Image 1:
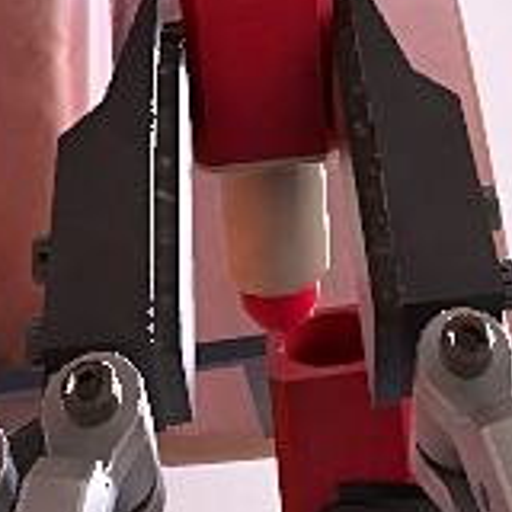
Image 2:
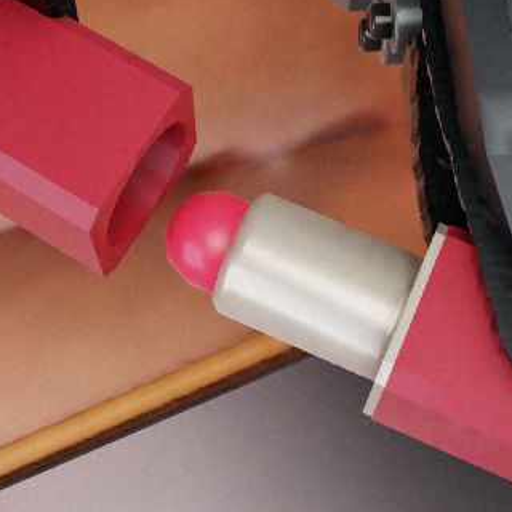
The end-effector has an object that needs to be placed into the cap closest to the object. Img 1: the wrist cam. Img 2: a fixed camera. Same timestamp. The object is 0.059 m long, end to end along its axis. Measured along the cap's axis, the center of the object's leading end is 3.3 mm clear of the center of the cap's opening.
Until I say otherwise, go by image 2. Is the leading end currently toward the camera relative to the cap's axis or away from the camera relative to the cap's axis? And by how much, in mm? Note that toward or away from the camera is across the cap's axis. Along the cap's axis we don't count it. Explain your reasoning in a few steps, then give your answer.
Image 2: leading end at (172, 222), cap at (147, 184)
Image 1: leading end at (282, 322), cap at (335, 338)
Let g be the gap along the axis, d the offset away from image 2's camera, and s the offset downward in image 2
s ≈ 2.4 mm
In image 2 it looks 5.1 mm out along the axis: 0.97 g + 0.25 d = 5.1
In image 1 it looks -7.7 mm across the axis (right is positive): -0.95 d - 0.3 s = -7.7
Solving: g = 3.4 mm, d = 7.3 mm
Answer: 7.3 mm away
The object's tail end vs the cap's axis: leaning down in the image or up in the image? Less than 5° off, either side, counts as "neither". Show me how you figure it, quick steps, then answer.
Leading end at (172, 222)
30 mm back along its center line: (404, 321)
If it were straight, that would be at (389, 350)
The difference has a component of 32.7 px up in the image
At about 8.62 px/mm, that's 32.7 / 8.62 = 3.8 mm
Its tail end leans asin(3.8 / 30) = 7° that way, so its leading end points down in the image
Answer: Up
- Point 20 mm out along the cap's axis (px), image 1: (323, 206)
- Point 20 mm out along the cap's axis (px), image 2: (295, 271)
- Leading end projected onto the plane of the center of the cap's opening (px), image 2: (149, 209)
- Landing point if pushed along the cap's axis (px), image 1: (284, 344)
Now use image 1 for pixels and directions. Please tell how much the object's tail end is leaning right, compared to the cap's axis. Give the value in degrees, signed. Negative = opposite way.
+1
